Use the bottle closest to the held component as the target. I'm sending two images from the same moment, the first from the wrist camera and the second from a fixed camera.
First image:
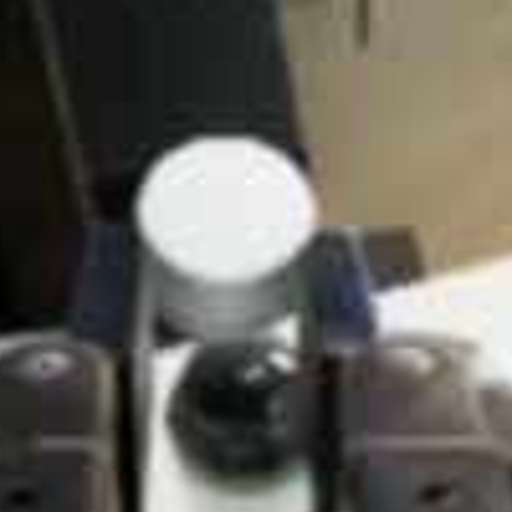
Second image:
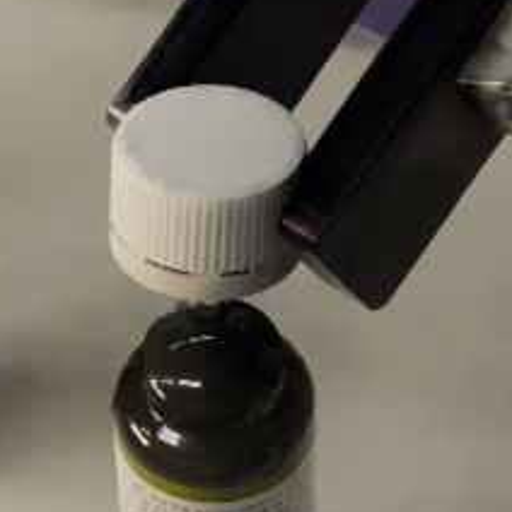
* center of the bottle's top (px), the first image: (240, 371)
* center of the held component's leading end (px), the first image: (223, 267)
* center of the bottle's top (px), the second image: (212, 351)
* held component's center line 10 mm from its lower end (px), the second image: (209, 167)
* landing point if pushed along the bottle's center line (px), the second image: (212, 354)
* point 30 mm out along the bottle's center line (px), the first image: (219, 218)
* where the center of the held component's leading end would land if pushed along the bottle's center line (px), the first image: (238, 369)
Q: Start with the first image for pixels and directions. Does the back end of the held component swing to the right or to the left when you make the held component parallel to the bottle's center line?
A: left
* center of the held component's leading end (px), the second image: (207, 240)
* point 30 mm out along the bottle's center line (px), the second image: (204, 184)
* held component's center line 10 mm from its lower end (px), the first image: (225, 224)
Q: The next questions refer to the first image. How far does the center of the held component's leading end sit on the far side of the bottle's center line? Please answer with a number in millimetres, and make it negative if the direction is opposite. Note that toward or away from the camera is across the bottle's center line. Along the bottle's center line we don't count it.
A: 0.3
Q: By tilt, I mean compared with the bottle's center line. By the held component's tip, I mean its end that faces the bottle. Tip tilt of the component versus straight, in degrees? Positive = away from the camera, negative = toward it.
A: +12°
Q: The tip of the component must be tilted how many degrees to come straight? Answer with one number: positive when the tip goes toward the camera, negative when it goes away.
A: +12°
